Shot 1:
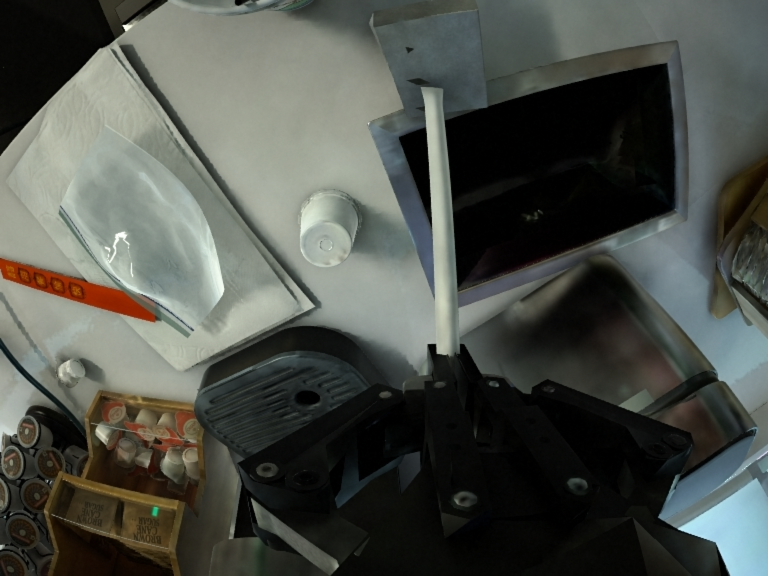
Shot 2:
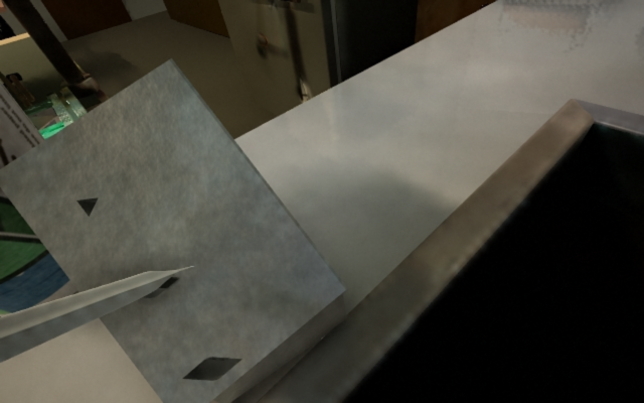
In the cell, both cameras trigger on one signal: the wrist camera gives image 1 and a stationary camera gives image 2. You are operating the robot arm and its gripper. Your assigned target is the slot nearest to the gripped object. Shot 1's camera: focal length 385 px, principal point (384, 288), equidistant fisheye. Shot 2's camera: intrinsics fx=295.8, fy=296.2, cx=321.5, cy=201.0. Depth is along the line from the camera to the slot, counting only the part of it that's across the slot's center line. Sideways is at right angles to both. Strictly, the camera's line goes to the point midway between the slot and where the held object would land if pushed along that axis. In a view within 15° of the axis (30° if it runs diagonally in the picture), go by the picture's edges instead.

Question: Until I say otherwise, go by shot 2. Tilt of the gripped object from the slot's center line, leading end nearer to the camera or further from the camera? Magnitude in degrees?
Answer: Nearer, 1°
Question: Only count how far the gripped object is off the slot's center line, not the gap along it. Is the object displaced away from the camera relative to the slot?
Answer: No
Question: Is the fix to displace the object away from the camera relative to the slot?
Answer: Yes
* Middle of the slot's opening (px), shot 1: (418, 81)
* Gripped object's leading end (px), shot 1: (432, 87)
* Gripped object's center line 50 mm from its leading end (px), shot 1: (438, 157)
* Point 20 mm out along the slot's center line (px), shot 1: (421, 106)
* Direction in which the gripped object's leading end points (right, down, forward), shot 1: [0.00, -0.96, 0.27]
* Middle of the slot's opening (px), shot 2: (150, 286)
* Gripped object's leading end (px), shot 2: (166, 274)
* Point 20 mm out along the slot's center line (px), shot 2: (95, 309)
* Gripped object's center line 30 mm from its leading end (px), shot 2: (62, 313)
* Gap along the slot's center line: 6 mm
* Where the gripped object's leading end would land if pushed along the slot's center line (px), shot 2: (176, 270)
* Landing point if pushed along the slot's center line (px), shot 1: (431, 80)
